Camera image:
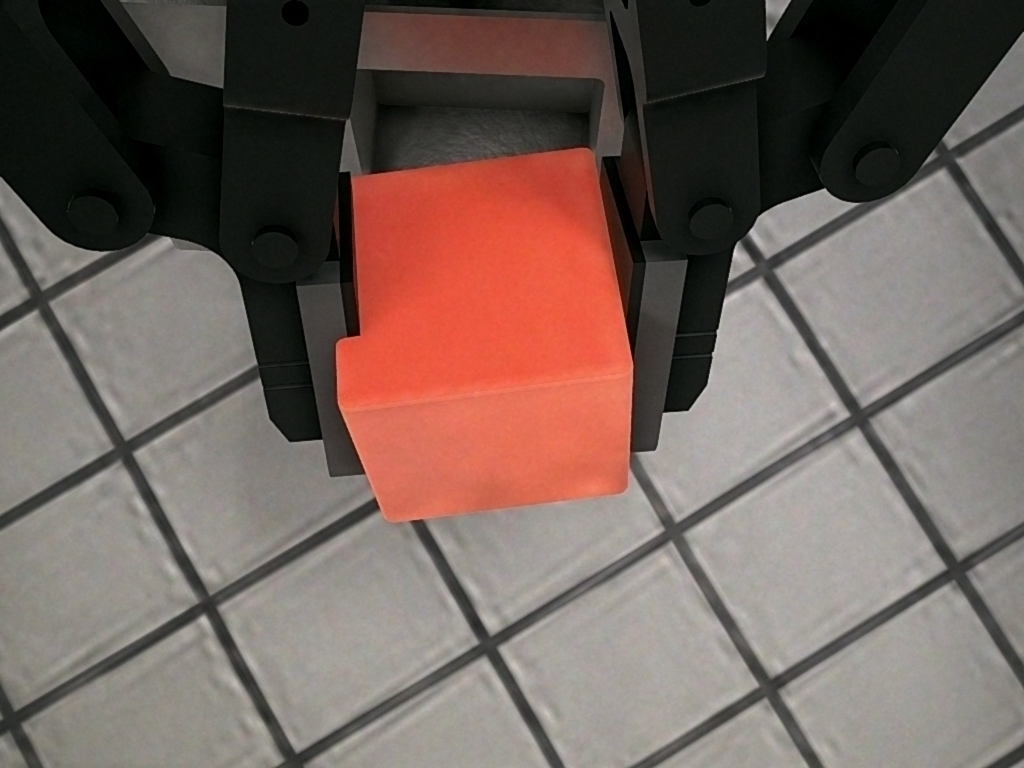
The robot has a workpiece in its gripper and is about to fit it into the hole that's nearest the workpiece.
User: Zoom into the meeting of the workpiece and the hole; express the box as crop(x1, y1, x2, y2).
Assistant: crop(200, 10, 820, 630)
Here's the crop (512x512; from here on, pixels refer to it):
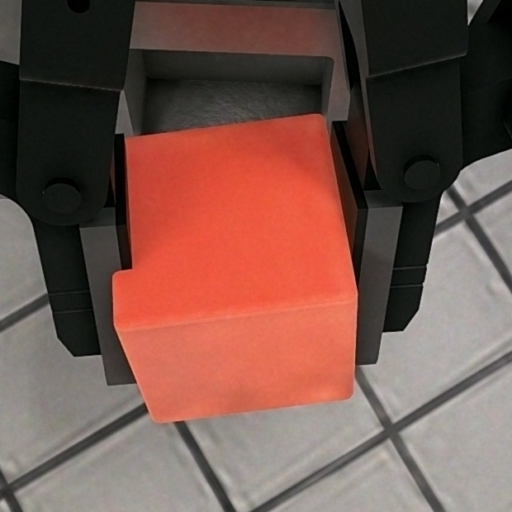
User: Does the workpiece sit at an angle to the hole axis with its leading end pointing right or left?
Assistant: left
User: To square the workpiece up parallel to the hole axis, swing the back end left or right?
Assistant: left
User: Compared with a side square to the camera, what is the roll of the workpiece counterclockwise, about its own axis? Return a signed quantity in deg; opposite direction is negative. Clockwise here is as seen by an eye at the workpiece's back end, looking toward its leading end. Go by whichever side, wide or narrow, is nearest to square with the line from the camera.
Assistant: +2
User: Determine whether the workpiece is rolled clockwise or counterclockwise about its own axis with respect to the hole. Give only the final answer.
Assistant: counterclockwise
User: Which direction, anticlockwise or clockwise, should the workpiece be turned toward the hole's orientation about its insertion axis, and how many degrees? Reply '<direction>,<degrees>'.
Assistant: clockwise,4
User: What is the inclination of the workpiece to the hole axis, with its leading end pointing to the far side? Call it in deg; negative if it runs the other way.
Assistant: +11
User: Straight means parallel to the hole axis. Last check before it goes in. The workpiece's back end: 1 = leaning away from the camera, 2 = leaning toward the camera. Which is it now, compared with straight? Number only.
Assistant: 2
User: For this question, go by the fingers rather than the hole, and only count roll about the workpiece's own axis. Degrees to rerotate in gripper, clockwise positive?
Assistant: +6°
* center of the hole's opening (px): [227, 111]
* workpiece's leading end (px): [225, 189]
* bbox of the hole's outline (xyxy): [114, 47, 335, 164]
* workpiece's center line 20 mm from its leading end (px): [236, 285]
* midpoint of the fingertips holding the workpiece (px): [236, 312]
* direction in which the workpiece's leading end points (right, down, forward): [-0.11, -0.86, 0.51]
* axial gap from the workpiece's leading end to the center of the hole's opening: 15.9 mm
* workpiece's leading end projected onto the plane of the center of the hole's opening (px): [230, 111]
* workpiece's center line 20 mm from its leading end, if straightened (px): [219, 295]
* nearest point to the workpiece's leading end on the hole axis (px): [222, 189]
